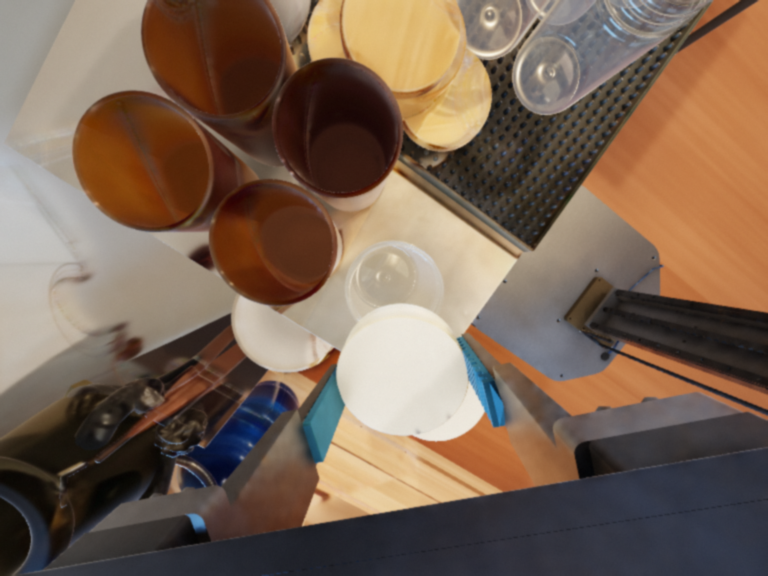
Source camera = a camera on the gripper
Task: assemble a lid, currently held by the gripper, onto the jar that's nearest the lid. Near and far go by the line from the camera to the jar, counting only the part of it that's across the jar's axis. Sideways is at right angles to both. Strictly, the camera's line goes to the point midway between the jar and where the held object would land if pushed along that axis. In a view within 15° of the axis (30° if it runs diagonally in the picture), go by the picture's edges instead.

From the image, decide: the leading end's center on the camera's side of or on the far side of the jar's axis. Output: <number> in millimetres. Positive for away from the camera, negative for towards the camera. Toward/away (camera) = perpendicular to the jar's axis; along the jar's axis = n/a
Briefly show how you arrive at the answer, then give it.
Leading end at (401, 358), jar at (396, 294)
Gap along the axis ≈ 13.3 mm
Pushed straight on, it lands at (398, 348)
Its miss has a component of 51.4 px away from the camera
Scale that way ≈ 1.67 px/mm
Offset = 51.4 / 1.67 = 30.8 mm
Answer: 30.8
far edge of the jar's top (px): (414, 337)
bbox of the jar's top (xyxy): [347, 244, 444, 340]
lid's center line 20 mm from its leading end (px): (401, 378)
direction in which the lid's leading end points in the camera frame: [0.05, -0.21, 0.98]
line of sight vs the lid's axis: 27°
